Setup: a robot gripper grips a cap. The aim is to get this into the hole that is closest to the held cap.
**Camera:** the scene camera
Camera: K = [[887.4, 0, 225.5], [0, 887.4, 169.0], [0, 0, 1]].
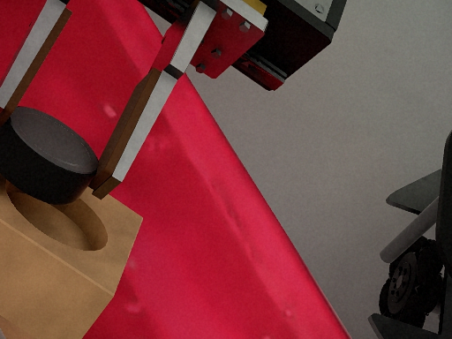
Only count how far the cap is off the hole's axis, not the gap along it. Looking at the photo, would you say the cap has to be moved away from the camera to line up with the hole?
No

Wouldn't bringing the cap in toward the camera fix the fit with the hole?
Yes

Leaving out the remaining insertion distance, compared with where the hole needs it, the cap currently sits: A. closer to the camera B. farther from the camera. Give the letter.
B

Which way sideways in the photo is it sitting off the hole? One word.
left

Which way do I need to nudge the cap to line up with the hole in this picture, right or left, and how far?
Right, 14.1 mm

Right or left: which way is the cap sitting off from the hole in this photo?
left
